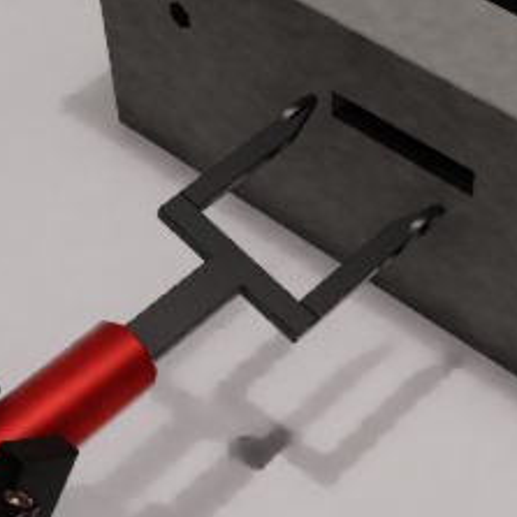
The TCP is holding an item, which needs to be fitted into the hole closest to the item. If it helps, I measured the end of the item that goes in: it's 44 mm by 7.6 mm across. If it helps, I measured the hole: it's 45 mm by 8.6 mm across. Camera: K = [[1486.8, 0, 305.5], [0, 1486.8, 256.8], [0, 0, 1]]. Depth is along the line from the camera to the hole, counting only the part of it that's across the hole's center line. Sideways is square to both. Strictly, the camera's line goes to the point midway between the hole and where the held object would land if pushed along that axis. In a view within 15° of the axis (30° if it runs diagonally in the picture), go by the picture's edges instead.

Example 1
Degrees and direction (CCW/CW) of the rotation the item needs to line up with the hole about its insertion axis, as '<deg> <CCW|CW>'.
16 CCW
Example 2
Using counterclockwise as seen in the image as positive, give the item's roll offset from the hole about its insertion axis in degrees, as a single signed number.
-16
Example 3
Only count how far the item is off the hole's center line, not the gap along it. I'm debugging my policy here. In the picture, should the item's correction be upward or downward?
Downward
